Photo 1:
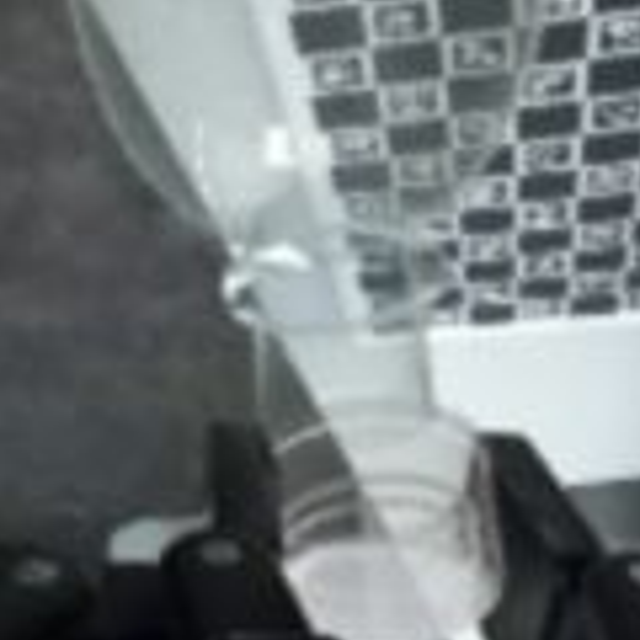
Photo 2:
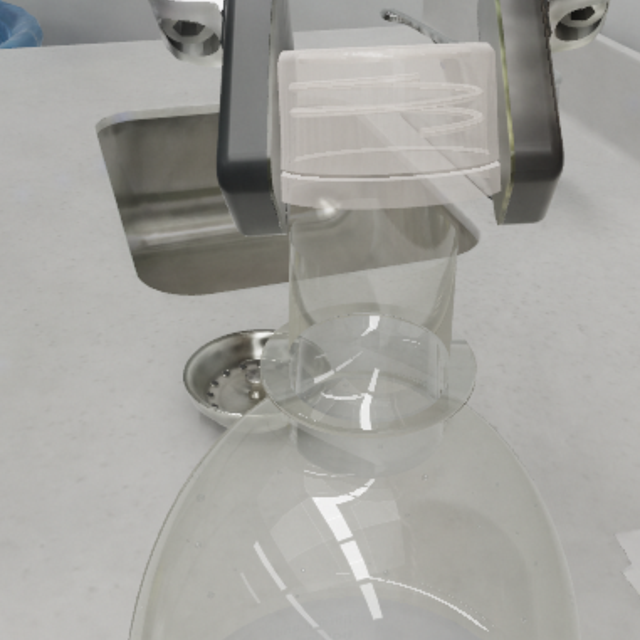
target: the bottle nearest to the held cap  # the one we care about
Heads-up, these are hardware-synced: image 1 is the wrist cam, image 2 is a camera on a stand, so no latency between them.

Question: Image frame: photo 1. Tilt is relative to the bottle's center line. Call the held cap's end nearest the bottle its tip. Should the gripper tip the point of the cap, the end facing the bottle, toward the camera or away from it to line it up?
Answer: Toward the camera

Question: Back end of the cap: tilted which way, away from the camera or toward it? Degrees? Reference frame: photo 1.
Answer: Toward the camera, 16.6°

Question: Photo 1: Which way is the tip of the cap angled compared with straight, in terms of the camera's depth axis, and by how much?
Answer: Away from the camera, 16.6°

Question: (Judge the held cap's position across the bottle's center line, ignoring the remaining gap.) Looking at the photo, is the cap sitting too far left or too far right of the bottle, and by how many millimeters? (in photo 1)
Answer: Too far right, 2 mm

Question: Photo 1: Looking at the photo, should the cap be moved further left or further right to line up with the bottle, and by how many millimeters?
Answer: Further left, 2 mm
